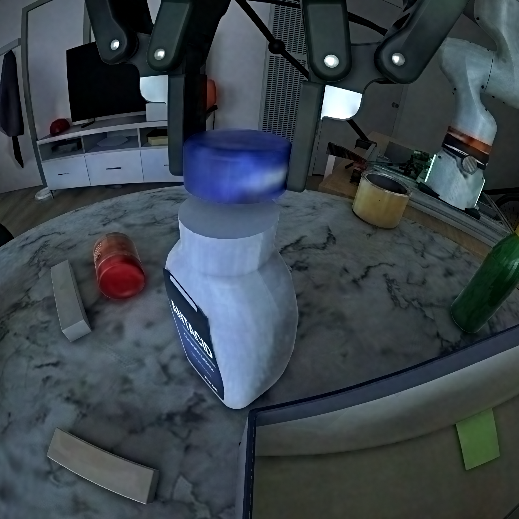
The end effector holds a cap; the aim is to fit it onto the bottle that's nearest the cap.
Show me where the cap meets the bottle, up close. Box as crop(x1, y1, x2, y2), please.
crop(140, 60, 350, 270)
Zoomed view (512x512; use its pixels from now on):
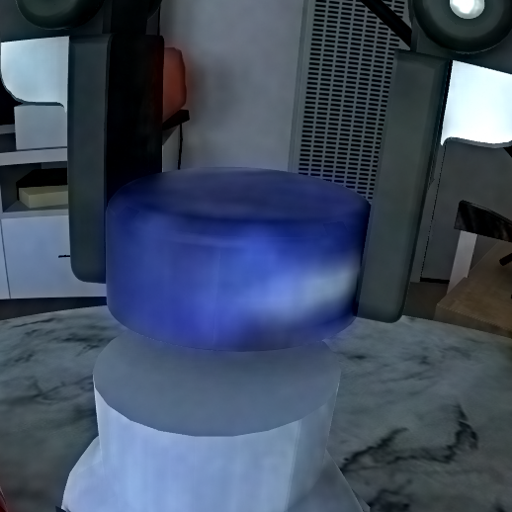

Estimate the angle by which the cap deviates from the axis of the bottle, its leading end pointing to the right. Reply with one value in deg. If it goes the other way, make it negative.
0

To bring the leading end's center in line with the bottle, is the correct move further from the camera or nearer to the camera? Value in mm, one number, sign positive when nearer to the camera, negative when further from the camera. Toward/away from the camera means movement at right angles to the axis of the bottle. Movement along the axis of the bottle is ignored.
+9.0

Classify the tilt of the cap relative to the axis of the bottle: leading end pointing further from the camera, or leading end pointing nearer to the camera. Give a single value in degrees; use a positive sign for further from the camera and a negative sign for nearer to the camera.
0

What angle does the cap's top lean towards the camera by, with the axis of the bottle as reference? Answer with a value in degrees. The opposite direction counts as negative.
0

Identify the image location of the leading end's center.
(234, 294)

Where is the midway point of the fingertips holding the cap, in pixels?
(240, 283)

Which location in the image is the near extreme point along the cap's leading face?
(233, 354)

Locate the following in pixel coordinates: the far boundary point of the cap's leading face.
(234, 253)

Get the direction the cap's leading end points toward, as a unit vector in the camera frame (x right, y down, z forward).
[-0.09, 0.76, 0.64]

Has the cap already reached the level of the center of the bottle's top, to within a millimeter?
no

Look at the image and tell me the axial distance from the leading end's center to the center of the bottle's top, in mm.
6.7 mm

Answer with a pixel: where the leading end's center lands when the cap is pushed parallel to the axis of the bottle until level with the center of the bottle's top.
(232, 332)

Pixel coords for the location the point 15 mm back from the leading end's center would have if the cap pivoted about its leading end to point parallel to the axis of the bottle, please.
(239, 199)
